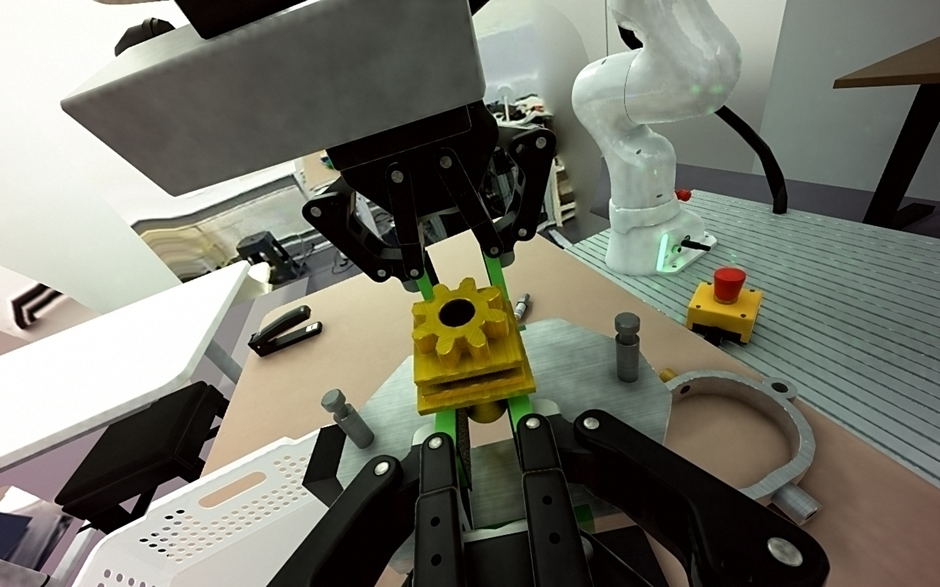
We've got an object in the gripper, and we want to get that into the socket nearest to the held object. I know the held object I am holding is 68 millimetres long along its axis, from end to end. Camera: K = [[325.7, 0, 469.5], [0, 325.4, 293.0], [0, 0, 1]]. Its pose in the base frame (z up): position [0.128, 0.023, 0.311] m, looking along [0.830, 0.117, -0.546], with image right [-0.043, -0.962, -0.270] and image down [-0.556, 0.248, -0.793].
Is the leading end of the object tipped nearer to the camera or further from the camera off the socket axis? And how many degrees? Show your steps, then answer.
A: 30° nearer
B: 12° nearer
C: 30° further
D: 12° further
If it were straight, the object would be seen about 39° from end-on
It's seen about 27° from end-on
Its rear end leans 39 - 27 = 12° nearer to the camera, so its leading end points further from the camera
Answer: D
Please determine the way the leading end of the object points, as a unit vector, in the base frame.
[0.20, 0.08, -0.98]
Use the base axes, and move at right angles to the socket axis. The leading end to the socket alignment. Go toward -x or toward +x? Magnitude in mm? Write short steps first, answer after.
Move to the right ≈ 1.8 mm, along [0.22, -0.97, 0.00]
Move further from the camera ≈ 2.7 mm, along [0.97, 0.22, 0.00]
x: 1.8 × 0.22 + 2.7 × 0.97 = 3.0 mm
Answer: +x, 3.0 mm
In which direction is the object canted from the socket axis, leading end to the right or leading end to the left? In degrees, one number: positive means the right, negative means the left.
-2
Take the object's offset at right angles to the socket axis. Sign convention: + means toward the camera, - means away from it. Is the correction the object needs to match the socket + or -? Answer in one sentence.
The correction is -.
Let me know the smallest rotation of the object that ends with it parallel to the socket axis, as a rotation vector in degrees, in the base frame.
[-5, 11, 0]
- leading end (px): (485, 401)
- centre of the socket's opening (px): (492, 408)
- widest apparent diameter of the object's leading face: 45 px
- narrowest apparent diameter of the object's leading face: 42 px
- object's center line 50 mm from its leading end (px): (466, 342)
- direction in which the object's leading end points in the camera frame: [0.18, 0.68, 0.71]
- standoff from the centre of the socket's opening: 10.4 mm
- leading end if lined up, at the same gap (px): (487, 395)
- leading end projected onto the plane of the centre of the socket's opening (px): (490, 414)
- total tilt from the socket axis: 12°
